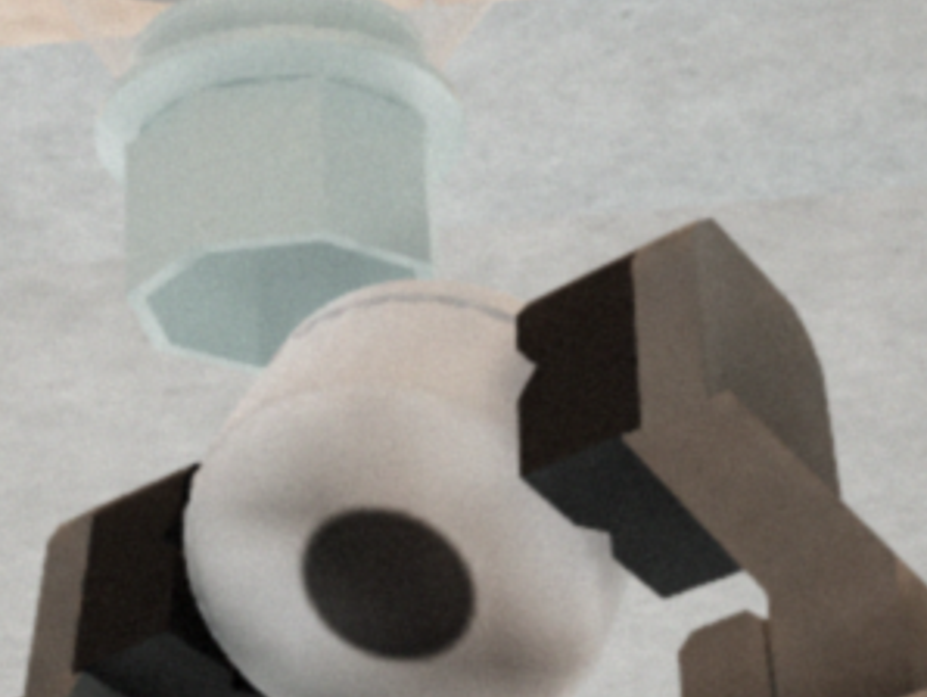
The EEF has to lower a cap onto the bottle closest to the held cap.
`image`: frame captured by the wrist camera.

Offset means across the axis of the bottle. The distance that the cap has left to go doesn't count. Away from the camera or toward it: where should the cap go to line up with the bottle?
Away from it
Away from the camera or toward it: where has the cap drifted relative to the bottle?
Toward it
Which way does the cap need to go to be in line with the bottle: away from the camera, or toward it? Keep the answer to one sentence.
It needs to go away from the camera.
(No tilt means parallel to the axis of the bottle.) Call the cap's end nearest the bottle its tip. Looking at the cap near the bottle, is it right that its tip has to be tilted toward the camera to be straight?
Yes
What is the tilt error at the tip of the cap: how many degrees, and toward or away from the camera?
37° away from the camera
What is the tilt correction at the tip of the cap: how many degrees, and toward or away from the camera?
37° toward the camera
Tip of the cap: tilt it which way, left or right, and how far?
18° to the left
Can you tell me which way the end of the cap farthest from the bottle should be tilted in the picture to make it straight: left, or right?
Right
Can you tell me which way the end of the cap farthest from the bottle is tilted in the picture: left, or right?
Left
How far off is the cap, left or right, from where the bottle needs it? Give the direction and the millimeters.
12.2 mm right
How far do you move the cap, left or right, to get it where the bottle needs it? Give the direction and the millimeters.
12.2 mm left
